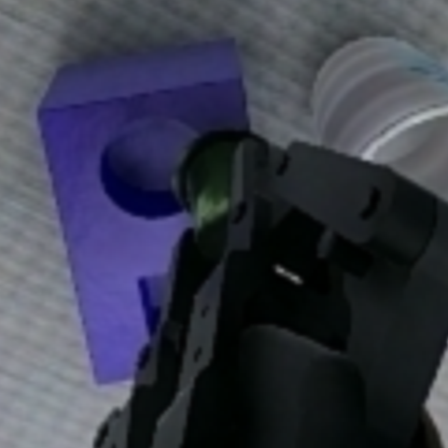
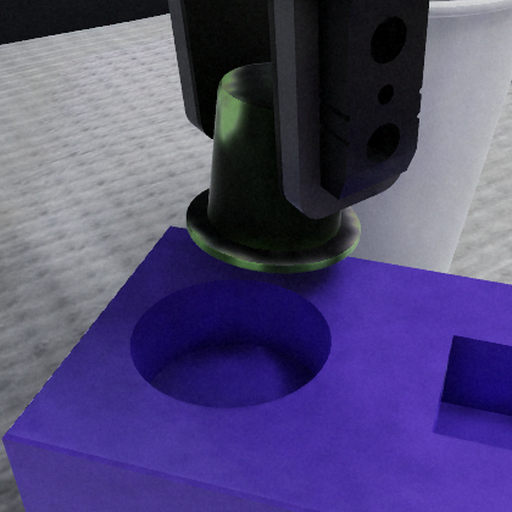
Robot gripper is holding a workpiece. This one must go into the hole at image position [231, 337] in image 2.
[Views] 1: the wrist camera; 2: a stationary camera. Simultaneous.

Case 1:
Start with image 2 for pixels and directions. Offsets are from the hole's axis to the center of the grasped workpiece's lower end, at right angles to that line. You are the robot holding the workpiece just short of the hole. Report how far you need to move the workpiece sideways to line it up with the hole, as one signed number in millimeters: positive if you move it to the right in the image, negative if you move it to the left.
-8.5 mm

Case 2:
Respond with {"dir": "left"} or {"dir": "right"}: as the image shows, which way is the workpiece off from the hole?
{"dir": "right"}

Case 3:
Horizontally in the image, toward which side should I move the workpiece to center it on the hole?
The left.

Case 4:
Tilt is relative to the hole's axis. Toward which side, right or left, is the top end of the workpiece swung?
right

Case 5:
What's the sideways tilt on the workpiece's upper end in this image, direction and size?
Right, 5°

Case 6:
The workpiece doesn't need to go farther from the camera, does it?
No, it doesn't.

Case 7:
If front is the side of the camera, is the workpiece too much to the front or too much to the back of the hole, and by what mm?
Too much to the back, 21.8 mm.
